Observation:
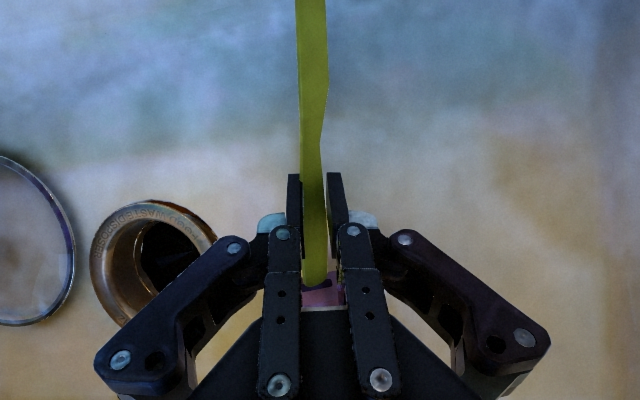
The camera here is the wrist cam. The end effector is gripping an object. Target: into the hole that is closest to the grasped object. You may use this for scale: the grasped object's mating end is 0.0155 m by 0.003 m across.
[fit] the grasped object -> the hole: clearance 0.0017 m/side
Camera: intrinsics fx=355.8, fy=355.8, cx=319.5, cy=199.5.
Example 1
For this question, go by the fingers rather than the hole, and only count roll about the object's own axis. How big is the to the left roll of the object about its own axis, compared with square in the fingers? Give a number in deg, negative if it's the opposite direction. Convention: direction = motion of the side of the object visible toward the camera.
-25
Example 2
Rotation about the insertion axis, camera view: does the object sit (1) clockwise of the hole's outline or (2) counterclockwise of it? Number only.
2
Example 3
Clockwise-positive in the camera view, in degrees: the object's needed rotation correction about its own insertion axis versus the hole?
20°
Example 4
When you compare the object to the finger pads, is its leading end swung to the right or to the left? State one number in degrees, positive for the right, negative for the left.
0
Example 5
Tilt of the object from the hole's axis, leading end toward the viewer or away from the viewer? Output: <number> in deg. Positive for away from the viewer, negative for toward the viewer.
-4
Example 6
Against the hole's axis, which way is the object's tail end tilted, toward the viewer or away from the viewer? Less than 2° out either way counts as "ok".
away
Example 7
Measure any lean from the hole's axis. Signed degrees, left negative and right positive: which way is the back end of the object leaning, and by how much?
+5°
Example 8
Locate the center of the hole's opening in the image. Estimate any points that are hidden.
(315, 285)
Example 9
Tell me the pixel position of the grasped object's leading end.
(315, 284)
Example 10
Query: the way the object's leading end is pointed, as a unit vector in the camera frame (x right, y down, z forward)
[0.02, 0.90, 0.43]
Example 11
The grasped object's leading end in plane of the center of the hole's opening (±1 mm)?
yes
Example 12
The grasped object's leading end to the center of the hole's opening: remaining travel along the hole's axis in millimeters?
0.9 mm
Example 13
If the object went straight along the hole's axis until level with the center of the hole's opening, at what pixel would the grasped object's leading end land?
(315, 285)
